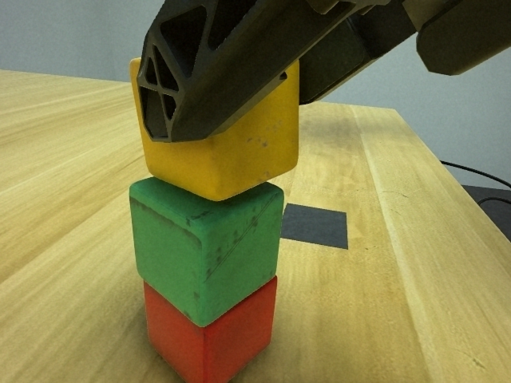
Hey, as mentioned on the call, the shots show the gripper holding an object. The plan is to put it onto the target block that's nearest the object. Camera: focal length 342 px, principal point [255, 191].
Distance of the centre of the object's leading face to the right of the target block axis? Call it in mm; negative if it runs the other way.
+5.4

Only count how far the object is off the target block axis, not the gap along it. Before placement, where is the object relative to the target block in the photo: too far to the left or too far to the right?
It's too far to the right.

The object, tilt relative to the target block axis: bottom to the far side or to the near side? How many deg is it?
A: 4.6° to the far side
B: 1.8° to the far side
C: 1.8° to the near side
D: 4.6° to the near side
C

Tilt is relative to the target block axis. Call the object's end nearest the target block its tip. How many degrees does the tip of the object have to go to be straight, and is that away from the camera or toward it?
1.8°, away from the camera

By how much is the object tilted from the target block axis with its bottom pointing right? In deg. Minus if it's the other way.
+6.0

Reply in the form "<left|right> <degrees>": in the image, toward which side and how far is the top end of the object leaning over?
left 6.0

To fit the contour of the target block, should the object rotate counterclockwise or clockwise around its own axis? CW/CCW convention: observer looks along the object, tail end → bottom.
counterclockwise

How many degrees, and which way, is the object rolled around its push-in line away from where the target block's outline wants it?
2.4° clockwise.

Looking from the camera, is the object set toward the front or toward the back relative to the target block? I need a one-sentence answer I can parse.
It is set toward the back.

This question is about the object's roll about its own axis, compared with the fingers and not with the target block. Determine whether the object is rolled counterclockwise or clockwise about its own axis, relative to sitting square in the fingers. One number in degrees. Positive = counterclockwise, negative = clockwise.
-5.6

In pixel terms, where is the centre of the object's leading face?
[223, 171]

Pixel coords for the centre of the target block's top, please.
[208, 185]

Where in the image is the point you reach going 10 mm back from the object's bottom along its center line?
[221, 145]

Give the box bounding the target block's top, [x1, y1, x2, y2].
[125, 158, 287, 227]

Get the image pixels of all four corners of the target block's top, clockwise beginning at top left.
[125, 182], [212, 158], [287, 188], [201, 227]

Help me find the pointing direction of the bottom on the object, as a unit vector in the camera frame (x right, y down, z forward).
[0.04, 0.91, 0.40]

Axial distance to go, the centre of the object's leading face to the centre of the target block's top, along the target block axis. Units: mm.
3.0 mm

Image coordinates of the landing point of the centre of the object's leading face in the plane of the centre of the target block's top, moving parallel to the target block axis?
[223, 179]

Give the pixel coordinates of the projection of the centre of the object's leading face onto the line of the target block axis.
[208, 177]

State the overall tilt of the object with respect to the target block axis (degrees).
6.3°
